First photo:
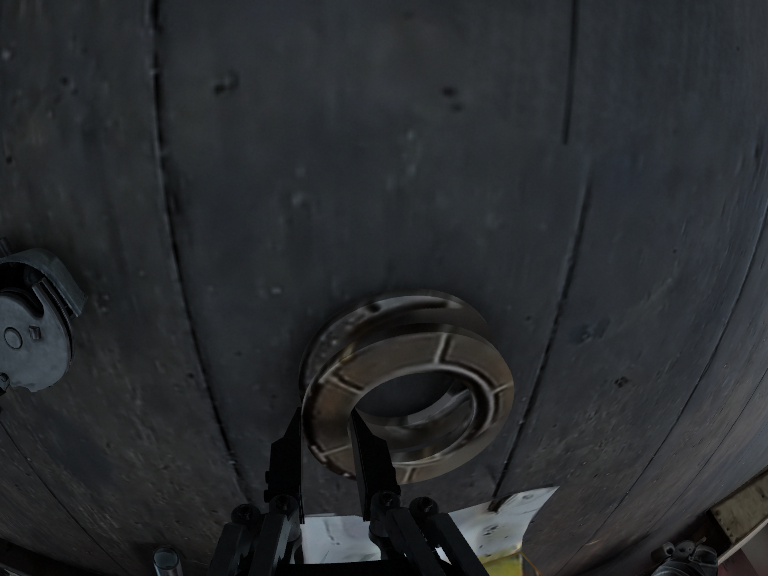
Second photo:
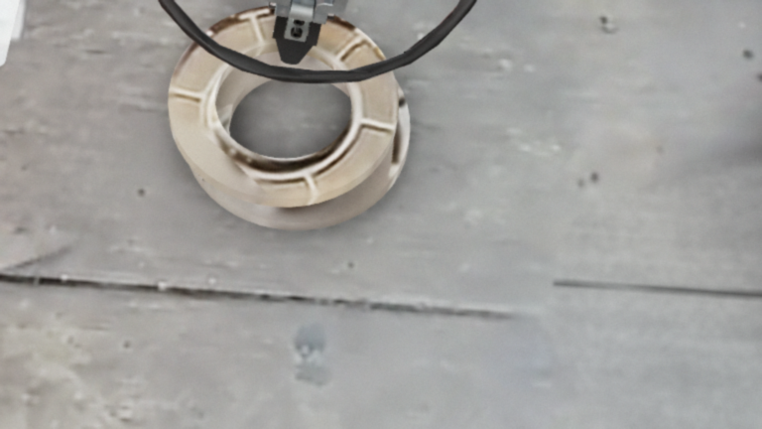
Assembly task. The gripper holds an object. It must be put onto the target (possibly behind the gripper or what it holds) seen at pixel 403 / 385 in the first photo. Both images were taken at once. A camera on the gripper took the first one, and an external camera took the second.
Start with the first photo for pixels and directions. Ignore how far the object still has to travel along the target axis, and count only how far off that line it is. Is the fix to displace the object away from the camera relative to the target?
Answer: No
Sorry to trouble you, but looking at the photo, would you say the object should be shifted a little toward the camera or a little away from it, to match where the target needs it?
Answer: toward
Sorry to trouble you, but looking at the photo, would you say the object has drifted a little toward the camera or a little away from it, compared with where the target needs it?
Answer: away
